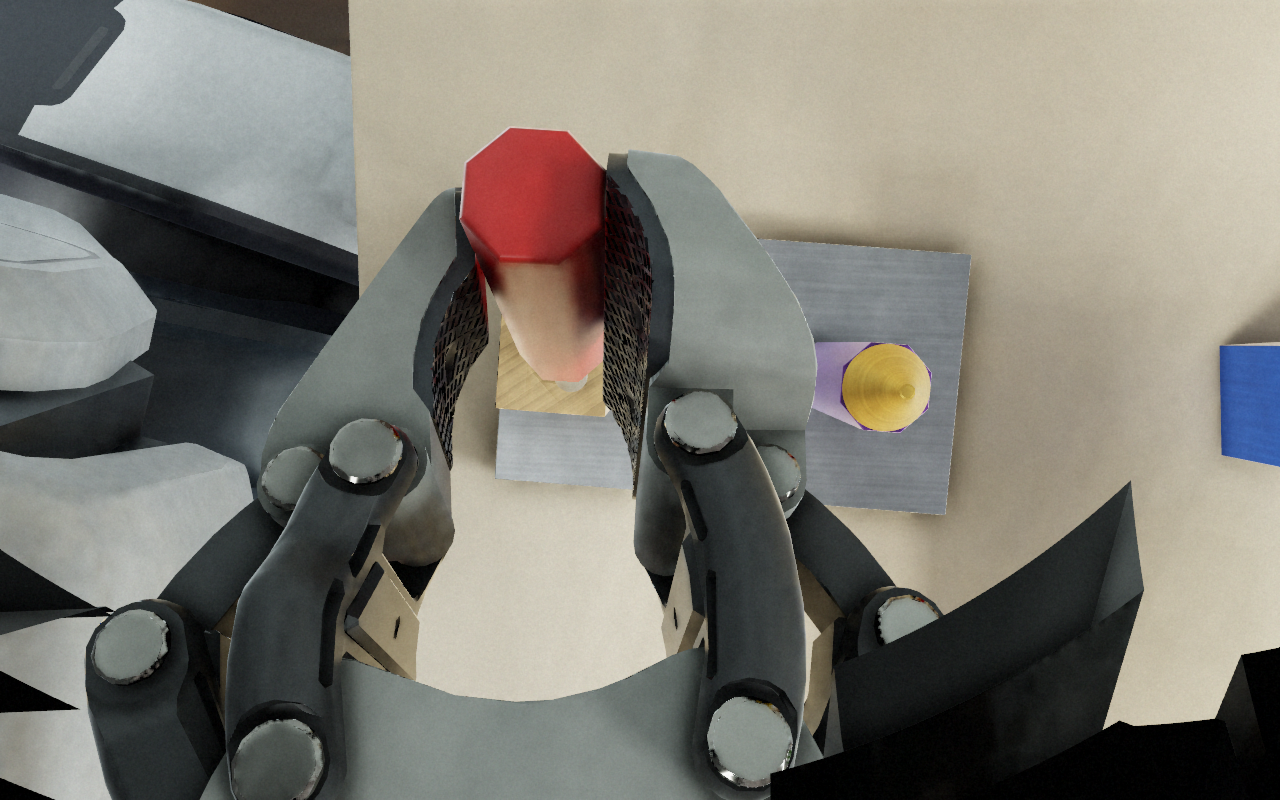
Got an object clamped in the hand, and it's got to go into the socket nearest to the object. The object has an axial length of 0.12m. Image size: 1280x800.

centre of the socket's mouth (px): [553, 357]
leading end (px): [571, 376]
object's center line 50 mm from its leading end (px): [561, 329]
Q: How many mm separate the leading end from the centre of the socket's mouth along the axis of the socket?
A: Hard to tell from nearly end-on: roughly 0 to 19 mm. A side view would help.
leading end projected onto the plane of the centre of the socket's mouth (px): [575, 374]
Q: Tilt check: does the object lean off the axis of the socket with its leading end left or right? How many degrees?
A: left, 4°
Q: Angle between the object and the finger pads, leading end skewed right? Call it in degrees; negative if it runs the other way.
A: 1
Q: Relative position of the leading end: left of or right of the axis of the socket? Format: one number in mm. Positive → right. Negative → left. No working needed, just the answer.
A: 5.9
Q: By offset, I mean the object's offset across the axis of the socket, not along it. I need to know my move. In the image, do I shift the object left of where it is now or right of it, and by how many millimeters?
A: Left of it, 5.9 mm
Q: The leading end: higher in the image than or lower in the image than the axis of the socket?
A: lower
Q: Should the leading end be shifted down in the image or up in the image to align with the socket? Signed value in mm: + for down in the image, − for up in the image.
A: -4.6
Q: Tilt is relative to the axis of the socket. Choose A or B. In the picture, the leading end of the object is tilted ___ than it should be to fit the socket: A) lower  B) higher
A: A
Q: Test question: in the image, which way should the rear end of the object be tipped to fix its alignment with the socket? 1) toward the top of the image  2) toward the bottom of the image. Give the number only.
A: 2
